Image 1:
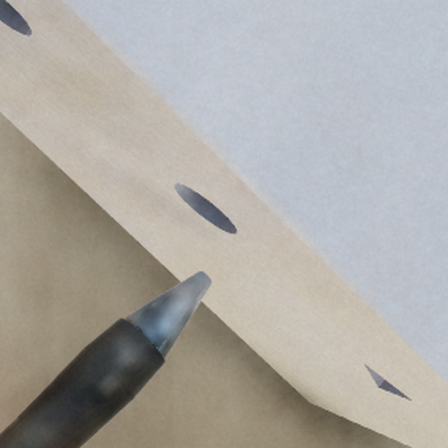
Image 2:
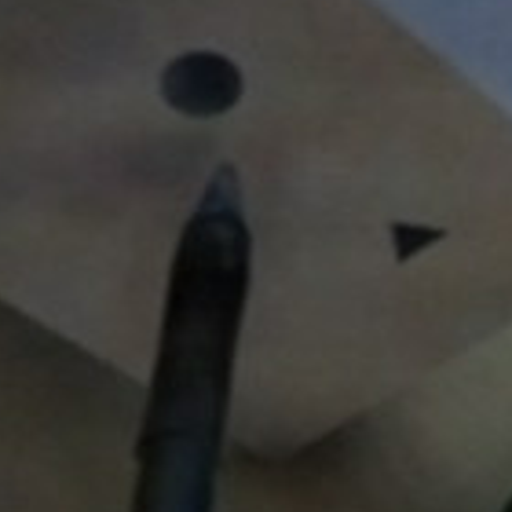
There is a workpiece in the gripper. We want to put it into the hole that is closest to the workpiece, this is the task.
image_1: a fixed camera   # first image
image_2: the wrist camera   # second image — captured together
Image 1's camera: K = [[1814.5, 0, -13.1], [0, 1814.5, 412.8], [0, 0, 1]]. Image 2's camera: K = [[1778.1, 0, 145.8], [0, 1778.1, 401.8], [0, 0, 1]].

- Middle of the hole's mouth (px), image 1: (205, 208)
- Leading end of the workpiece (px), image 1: (206, 275)
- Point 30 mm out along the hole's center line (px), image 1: (73, 375)
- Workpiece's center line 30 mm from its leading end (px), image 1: (61, 422)
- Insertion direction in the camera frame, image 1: [0.62, -0.78, 0.05]
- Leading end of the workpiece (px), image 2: (227, 167)
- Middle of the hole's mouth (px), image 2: (201, 84)
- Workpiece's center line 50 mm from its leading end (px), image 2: (182, 462)
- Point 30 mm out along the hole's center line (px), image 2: (200, 250)
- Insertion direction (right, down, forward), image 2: [0.02, -0.78, 0.62]
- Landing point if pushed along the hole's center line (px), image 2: (227, 137)
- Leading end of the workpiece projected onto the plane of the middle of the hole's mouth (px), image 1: (231, 244)
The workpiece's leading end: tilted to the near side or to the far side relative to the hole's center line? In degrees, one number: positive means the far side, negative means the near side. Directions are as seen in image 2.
+1.0
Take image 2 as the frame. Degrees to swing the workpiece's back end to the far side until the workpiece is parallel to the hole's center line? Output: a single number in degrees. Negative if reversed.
+1.0
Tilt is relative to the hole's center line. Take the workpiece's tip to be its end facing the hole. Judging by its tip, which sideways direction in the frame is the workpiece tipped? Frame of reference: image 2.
Right
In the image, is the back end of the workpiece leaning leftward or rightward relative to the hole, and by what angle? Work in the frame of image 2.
Leftward, 6.3°
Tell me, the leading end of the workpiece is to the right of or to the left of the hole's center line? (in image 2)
Right
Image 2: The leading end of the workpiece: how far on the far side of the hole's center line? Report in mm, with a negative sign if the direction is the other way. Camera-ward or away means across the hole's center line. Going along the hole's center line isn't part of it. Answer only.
+9
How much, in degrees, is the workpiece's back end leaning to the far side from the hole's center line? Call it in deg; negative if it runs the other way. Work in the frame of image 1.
+0.9
